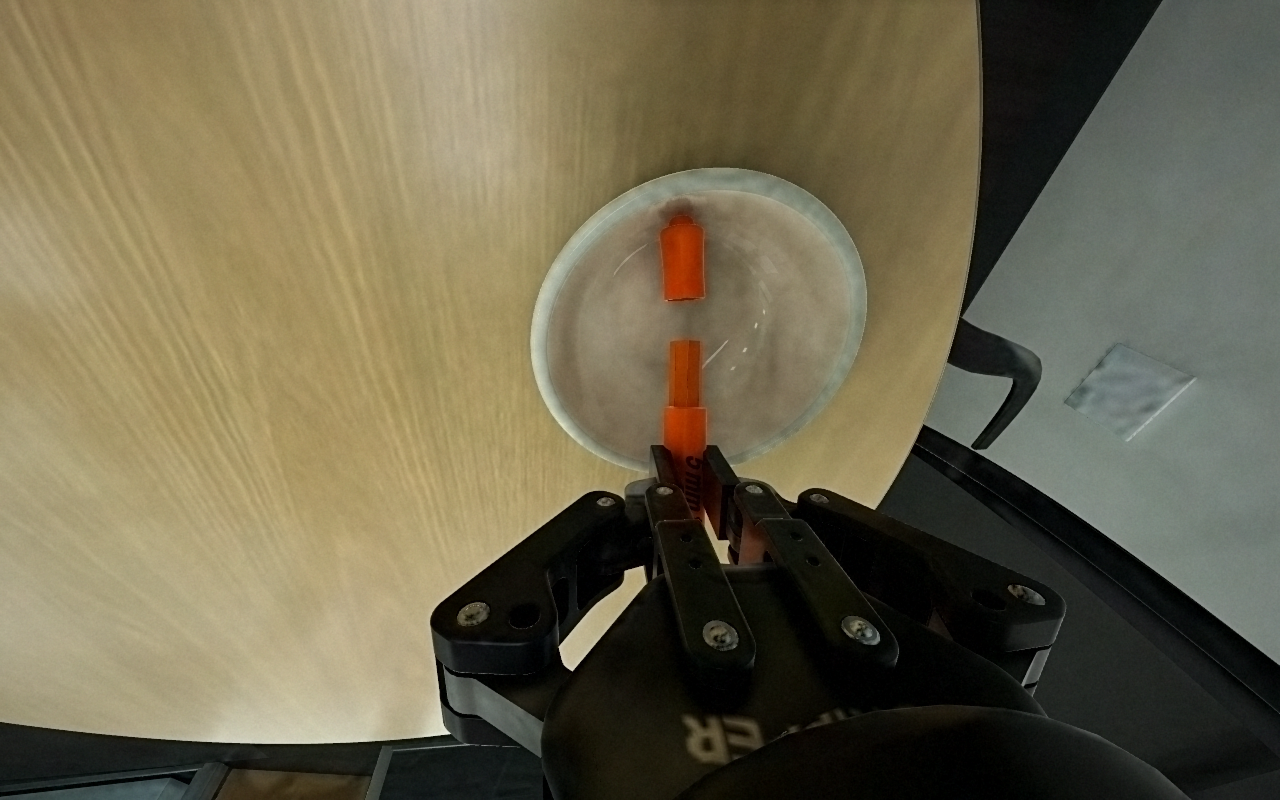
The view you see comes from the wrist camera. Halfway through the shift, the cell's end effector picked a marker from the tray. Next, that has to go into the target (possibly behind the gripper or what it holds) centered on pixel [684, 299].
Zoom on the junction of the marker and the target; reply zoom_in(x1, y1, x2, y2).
zoom_in(550, 240, 780, 470)
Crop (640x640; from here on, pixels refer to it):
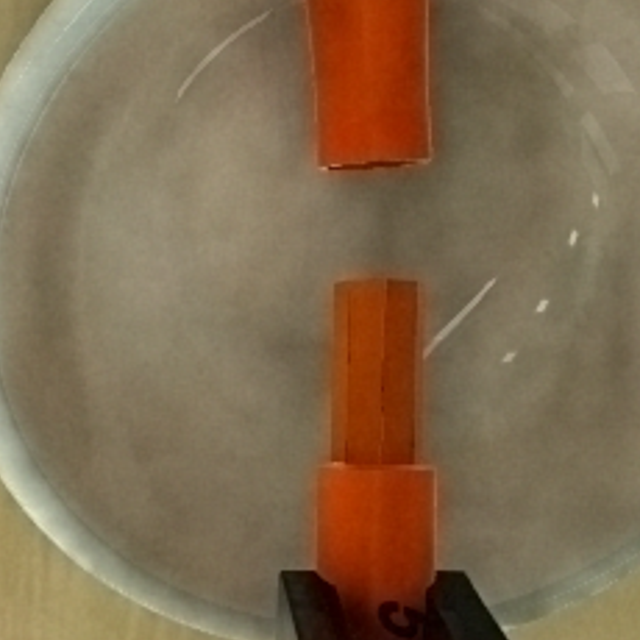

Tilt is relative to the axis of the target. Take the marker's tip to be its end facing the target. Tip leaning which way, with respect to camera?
Away from the camera.

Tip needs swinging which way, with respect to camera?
Toward the camera.

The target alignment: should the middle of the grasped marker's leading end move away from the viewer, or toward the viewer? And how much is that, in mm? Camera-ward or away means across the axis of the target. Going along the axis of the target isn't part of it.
Can't tell exactly from this view: somewhere between 1.0 mm toward and 26.0 mm away. I'd look again from closer, or from another side.

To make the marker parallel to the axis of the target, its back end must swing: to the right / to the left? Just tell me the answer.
right
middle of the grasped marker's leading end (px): [379, 283]
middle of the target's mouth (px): [374, 165]
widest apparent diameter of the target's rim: 98 px
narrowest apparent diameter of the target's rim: 7 px
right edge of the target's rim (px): [423, 161]
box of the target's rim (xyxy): [326, 160, 423, 169]
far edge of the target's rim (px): [374, 168]
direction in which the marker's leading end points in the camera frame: [0.01, -1.00, -0.05]

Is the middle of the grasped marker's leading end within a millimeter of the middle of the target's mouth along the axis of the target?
no
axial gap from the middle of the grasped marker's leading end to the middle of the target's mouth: 17.7 mm
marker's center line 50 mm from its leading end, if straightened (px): [394, 608]
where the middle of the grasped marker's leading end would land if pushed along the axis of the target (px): [373, 160]
